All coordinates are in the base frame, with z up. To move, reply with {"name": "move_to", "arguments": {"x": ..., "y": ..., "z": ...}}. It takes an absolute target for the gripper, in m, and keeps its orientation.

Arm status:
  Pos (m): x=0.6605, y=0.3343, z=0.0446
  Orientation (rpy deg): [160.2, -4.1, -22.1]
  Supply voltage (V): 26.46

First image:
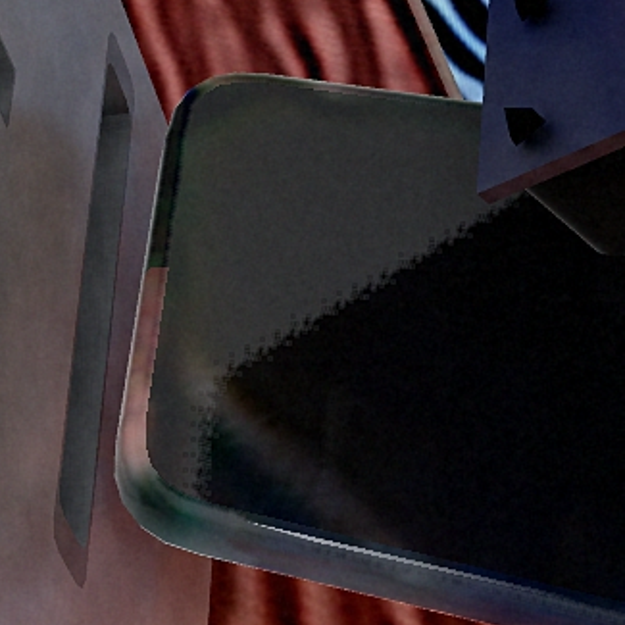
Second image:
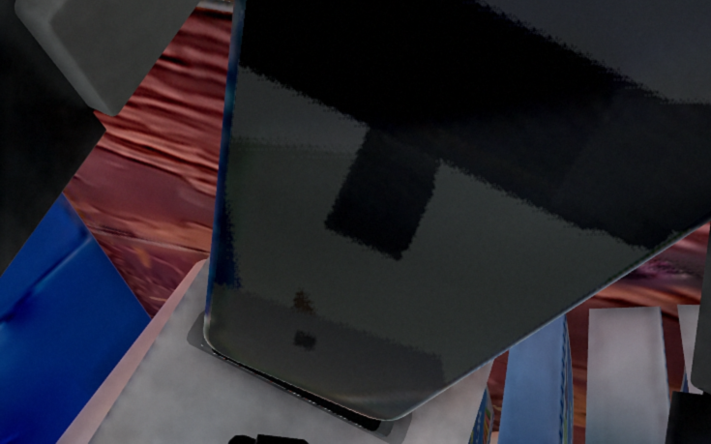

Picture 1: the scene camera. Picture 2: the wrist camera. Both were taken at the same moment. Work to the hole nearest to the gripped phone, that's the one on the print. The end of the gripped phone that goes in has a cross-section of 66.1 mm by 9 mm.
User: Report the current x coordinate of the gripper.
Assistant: 0.6605 m
